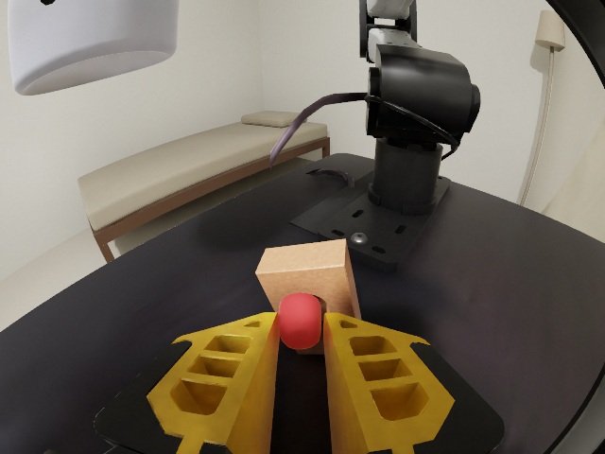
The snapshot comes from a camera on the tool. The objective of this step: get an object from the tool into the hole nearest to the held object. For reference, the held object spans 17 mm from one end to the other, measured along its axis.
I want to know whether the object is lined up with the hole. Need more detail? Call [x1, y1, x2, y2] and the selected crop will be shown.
[240, 250, 350, 360]
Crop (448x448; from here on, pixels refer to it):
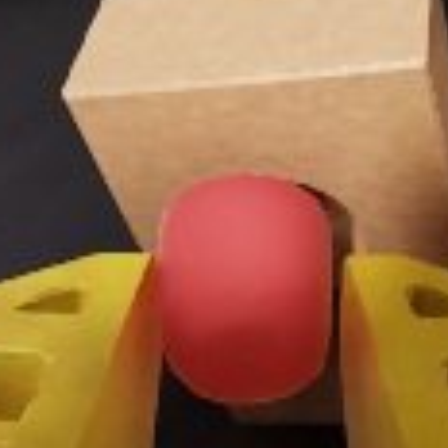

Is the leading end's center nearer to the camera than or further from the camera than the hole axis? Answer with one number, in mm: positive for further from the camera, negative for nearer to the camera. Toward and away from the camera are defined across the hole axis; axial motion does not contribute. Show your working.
Leading end at (245, 229), hole at (271, 241)
Gap along the axis ≈ 2.1 mm
Pushed straight in, it lands at (249, 213)
Its miss has a component of 23.2 px nearer to the camera
Scale that way ≈ 6.3 px/mm
Offset = 23.2 / 6.3 = 3.7 mm
So: -3.7

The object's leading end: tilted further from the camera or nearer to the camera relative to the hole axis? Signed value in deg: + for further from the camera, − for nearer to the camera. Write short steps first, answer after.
If it were straight, the object would be seen about 51° from end-on
It's seen about 47° from end-on
Its rear end leans 51 - 47 = 4° nearer to the camera, so its leading end points further from the camera
So: 4

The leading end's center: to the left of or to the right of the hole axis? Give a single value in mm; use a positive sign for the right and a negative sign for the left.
-2.7

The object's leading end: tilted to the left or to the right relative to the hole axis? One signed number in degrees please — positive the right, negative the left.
-9

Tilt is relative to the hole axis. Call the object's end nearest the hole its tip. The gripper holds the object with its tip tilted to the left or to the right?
The tip is tilted to the left.

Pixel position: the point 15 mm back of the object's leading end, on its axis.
(244, 354)

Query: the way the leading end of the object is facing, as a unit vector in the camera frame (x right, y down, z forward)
[0.00, -0.50, 0.87]

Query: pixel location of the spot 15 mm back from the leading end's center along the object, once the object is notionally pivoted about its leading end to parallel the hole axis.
(216, 357)
